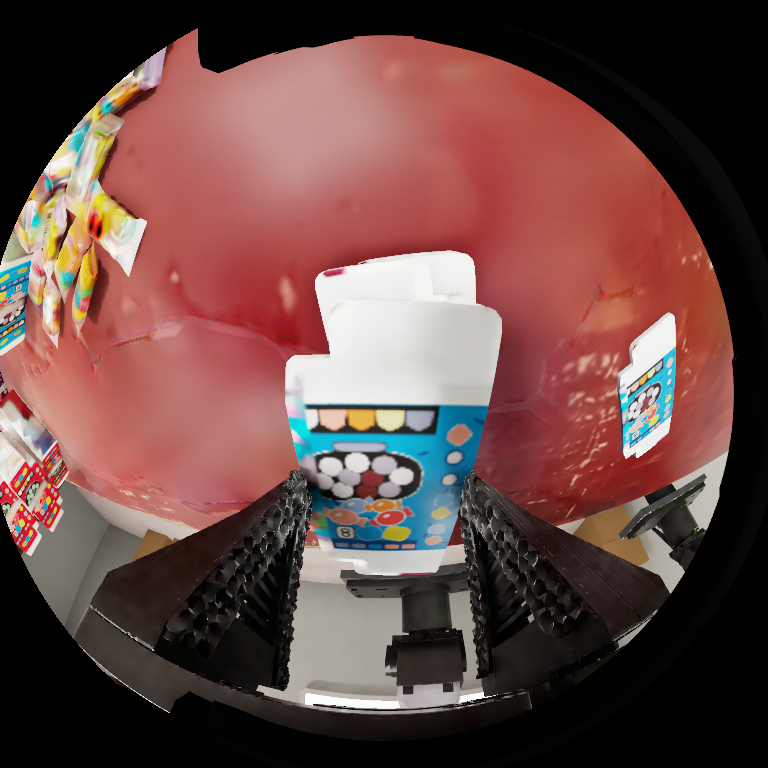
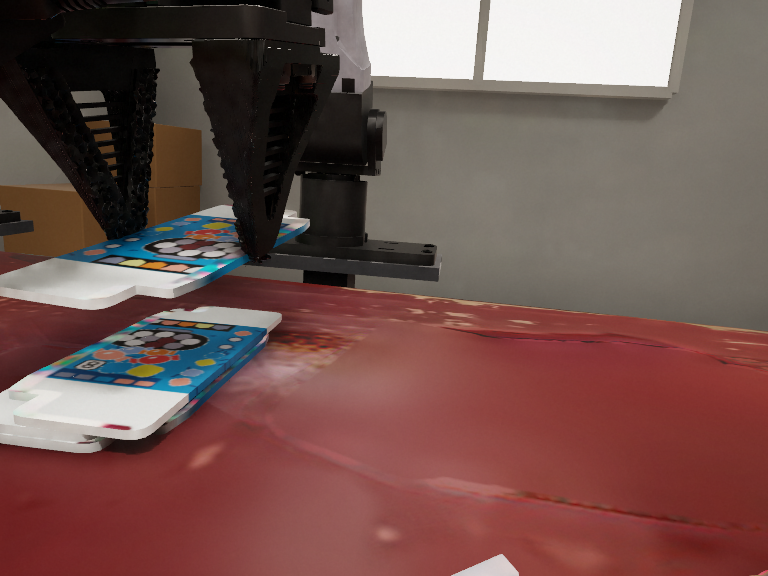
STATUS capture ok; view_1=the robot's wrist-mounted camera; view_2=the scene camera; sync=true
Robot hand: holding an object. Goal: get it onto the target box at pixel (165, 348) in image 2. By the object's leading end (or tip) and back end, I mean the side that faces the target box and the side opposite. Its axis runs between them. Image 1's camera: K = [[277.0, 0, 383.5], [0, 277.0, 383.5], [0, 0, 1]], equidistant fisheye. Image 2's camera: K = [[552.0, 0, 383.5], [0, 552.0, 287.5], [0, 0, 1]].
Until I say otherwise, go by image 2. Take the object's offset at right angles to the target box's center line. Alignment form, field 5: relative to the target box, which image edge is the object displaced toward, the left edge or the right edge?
Right edge

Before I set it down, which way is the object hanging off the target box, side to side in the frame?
Right

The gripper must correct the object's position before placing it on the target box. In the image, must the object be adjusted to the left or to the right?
To the left

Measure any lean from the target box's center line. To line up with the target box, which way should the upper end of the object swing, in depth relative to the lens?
Away from the lens

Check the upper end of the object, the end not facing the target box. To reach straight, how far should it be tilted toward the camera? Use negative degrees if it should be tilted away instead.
-6°

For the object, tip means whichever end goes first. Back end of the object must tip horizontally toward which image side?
Right

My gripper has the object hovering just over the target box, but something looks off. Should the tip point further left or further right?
Further left.

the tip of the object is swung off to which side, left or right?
right
